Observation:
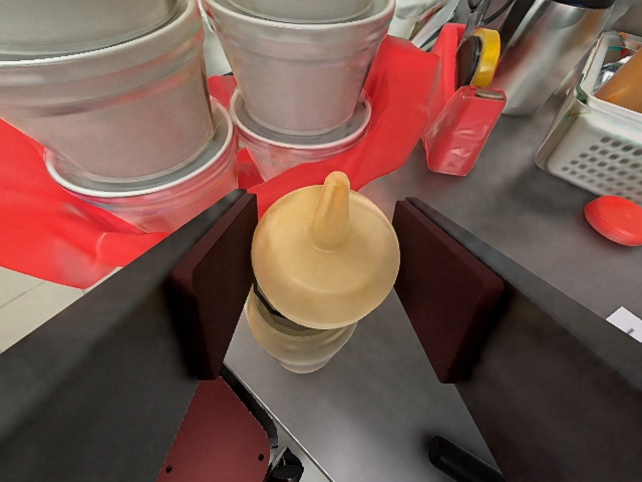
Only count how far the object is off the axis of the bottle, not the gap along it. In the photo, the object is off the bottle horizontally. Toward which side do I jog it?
The left side
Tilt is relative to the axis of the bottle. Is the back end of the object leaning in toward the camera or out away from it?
toward
